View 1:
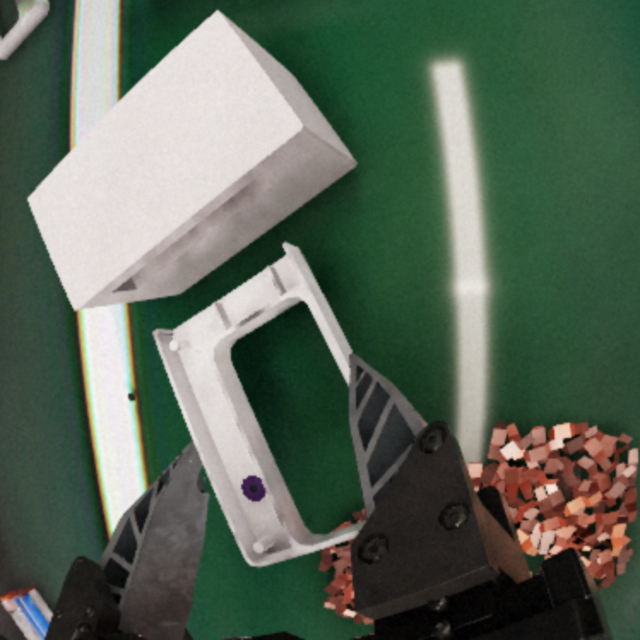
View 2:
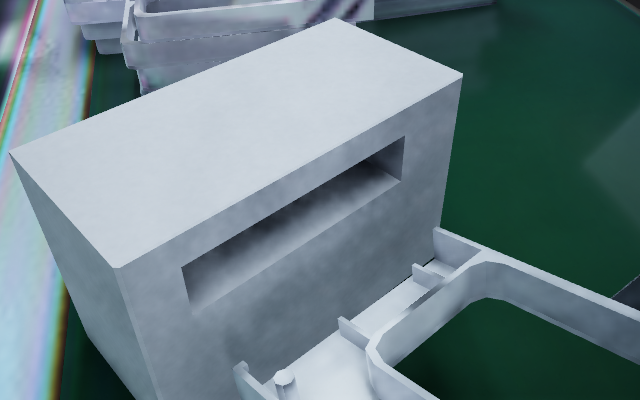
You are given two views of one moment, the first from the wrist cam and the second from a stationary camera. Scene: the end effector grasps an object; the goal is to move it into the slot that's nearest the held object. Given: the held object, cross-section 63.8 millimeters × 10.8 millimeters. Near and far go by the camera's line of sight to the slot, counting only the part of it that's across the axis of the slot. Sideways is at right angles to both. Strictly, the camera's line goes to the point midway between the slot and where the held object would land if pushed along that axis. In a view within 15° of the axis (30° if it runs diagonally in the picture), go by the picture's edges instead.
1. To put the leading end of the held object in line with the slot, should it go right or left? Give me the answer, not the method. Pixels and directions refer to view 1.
left

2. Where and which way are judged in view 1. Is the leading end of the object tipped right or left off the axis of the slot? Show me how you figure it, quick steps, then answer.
Leading end at (222, 292)
50 mm back along its center line: (278, 420)
If it were straight, that would be at (292, 412)
The difference has a component of 15.3 px left
At about 2.92 px/mm, that's 15.3 / 2.92 = 5.2 mm
Its tail end leans asin(5.2 / 50) = 6° that way, so its leading end points right
=> right

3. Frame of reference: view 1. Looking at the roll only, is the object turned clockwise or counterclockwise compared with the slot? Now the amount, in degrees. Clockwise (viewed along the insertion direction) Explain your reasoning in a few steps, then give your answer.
Across its leading end, its midline runs from (161, 332) to (292, 245)
Matched to the slot, that would run from (162, 333) to (291, 244)
So it's rolled about 1° clockwise
=> 1° clockwise

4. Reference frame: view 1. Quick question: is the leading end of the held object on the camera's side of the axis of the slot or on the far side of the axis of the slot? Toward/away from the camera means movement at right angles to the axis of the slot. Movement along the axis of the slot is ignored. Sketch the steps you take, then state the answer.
View 1: leading end at (222, 292), slot at (188, 241)
View 2: leading end at (349, 307), slot at (307, 217)
Let g be the gap along the axis, d the offset away from view 1's camera, and s the offset to the right in view 1
s ≈ 1.6 mm
In view 1 it looks 22.2 mm out along the axis: 0.95 g + 0.3 d = 22.2
In view 2 it looks 11.0 mm across the axis (down is positive): 0.89 d - 0.46 s = 11.0
Solving: g = 19.2 mm, d = 13.2 mm
=> far side

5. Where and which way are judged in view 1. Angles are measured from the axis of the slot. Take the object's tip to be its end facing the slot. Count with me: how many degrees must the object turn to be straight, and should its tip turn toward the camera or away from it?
11 degrees, toward the camera.

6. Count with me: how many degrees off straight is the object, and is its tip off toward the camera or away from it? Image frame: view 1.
11 degrees, away from the camera.
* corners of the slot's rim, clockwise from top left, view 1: (111, 292), (254, 179), (273, 185), (137, 289)
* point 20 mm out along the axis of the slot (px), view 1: (215, 291)
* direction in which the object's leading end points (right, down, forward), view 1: [-0.39, -0.81, 0.45]
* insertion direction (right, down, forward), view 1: [-0.50, -0.83, 0.26]
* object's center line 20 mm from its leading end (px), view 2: (414, 347)
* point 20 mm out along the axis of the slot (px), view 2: (367, 261)
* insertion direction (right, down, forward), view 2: [-0.67, -0.47, 0.57]
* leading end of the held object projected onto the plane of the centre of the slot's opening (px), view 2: (295, 263)
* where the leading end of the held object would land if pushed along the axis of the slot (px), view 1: (197, 248)
